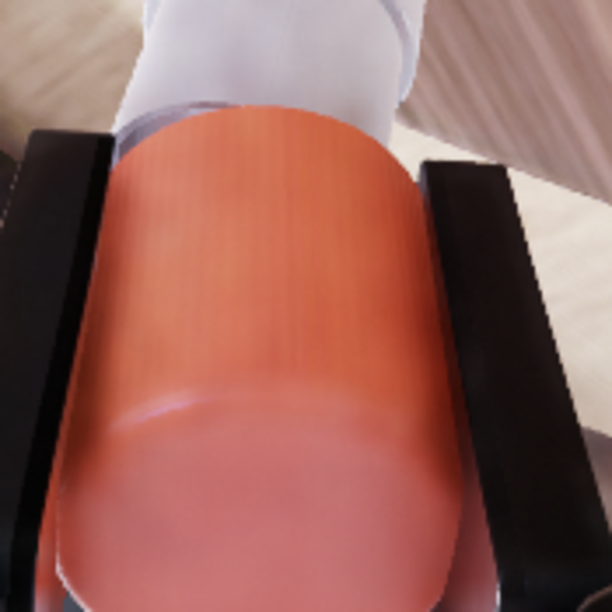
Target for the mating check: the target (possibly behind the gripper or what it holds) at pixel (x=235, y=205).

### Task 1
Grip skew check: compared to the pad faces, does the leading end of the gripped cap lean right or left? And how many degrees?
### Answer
Left, 1.1°
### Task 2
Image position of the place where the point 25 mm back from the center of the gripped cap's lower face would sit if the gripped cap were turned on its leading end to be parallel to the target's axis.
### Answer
x=182, y=562
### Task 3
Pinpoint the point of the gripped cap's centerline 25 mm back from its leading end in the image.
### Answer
x=259, y=540
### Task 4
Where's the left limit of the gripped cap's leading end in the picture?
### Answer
x=90, y=214
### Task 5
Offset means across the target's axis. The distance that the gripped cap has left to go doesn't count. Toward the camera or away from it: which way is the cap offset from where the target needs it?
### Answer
Toward
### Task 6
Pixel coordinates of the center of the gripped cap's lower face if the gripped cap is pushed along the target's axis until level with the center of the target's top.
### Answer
x=270, y=192
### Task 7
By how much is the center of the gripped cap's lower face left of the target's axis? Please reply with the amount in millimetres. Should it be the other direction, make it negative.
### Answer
-3
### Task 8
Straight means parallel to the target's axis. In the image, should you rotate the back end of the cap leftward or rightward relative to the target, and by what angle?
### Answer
Leftward, 9.7°
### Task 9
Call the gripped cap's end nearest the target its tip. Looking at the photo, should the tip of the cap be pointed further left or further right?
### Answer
It should be pointed further right.
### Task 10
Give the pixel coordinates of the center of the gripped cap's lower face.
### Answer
x=259, y=238
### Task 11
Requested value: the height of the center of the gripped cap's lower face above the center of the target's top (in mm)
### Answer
5 mm
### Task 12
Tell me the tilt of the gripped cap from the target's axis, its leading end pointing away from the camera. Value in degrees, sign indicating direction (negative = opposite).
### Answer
8.9
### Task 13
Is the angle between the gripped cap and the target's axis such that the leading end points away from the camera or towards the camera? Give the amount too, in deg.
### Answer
Away, 8.9°
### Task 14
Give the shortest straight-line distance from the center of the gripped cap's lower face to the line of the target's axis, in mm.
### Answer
4 mm
